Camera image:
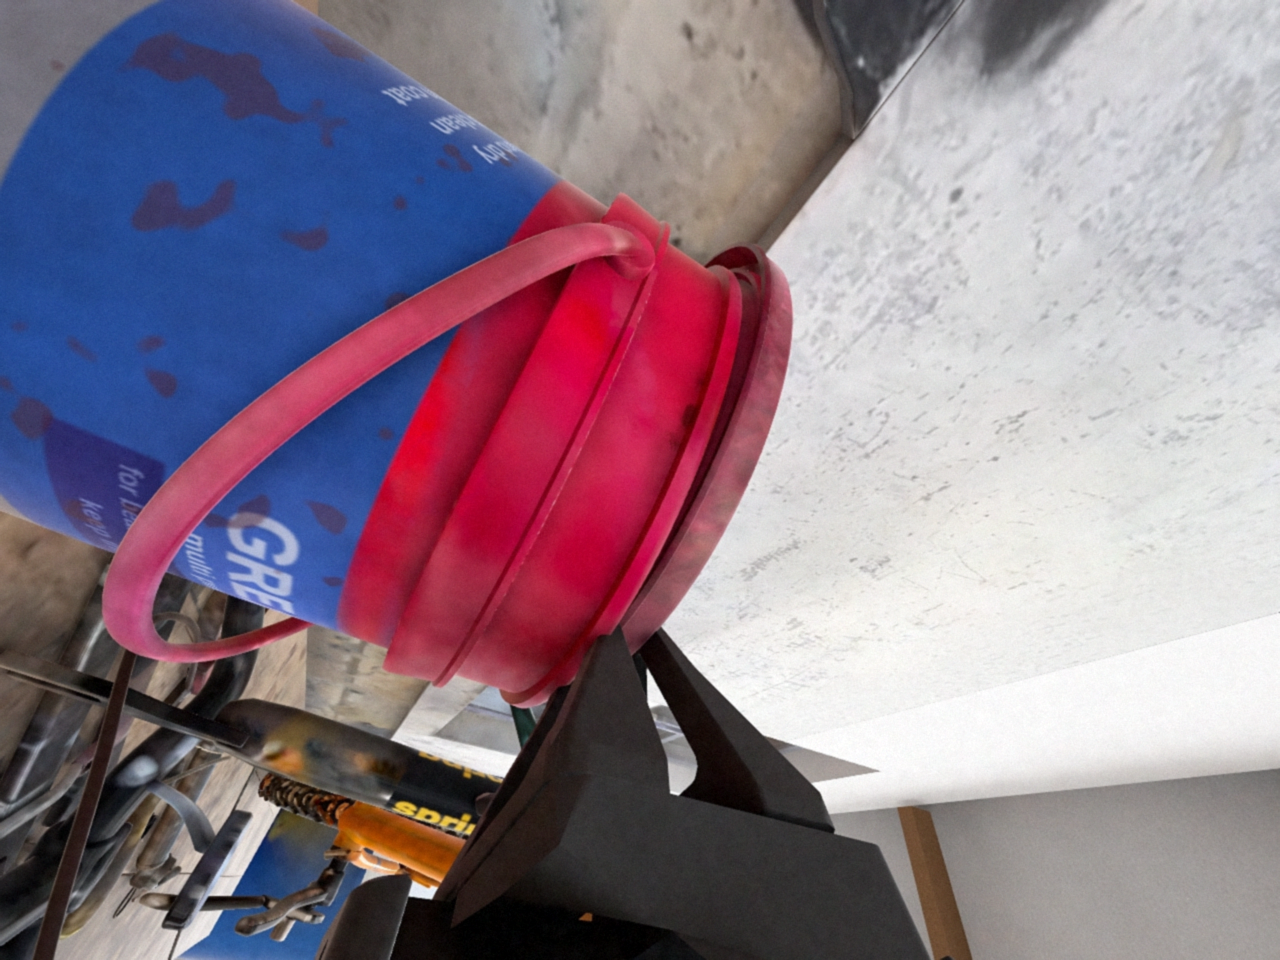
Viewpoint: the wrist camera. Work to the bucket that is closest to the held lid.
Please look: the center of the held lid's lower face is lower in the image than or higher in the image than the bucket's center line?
Higher

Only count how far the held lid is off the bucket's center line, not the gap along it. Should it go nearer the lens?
Yes

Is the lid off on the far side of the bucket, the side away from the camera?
Yes

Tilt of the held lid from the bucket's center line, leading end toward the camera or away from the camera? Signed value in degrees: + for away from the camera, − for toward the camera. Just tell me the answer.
-1

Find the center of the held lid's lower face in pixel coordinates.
(620, 450)

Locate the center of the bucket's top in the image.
(604, 477)

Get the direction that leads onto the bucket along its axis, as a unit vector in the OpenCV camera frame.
[-0.86, -0.43, -0.29]

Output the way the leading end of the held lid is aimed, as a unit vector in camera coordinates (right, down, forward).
[-0.86, -0.41, -0.30]

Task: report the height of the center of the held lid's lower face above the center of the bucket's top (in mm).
3.5 mm

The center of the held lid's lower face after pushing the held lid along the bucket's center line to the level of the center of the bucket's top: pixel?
(614, 447)

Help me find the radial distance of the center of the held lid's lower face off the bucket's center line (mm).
19.9 mm
